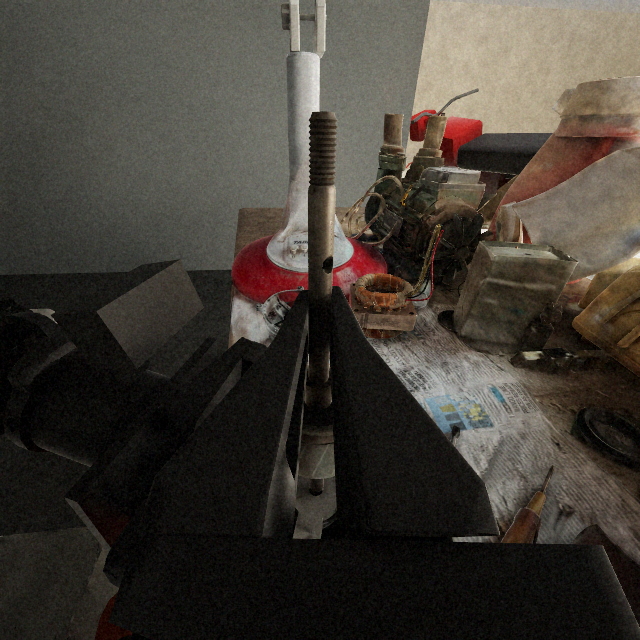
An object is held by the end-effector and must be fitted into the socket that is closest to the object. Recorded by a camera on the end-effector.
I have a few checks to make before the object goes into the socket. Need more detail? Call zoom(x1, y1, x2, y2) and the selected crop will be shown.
zoom(260, 430, 360, 530)
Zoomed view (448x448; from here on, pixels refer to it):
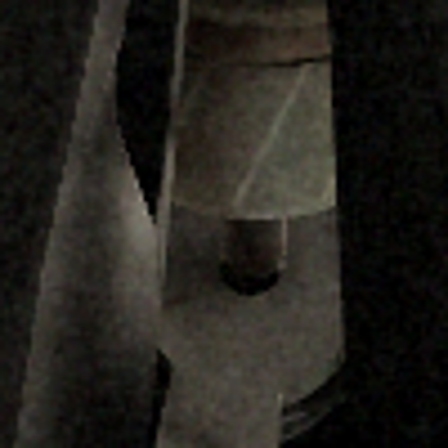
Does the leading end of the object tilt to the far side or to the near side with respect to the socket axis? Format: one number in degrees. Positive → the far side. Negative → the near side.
-5
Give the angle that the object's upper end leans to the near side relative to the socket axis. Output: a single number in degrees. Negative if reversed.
-5
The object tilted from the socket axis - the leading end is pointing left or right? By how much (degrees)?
0 deg
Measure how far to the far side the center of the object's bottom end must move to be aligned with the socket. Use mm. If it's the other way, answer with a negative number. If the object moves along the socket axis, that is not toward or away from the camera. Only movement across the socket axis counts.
0.6
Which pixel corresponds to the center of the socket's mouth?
(250, 260)
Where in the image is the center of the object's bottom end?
(253, 247)
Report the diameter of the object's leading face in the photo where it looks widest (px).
63 px
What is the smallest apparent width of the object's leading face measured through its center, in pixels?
62 px
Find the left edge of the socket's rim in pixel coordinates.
(217, 259)
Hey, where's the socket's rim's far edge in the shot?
(251, 227)
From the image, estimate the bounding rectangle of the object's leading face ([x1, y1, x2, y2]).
[222, 216, 285, 279]
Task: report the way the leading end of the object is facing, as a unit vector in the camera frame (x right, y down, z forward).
[-0.02, 0.87, 0.50]
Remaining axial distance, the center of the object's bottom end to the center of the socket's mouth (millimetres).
4.5 mm
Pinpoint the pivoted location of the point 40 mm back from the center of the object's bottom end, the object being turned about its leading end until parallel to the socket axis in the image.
(258, 57)
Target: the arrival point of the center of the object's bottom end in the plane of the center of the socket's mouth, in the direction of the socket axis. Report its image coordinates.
(253, 265)
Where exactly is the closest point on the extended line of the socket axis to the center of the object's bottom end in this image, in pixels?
(251, 242)
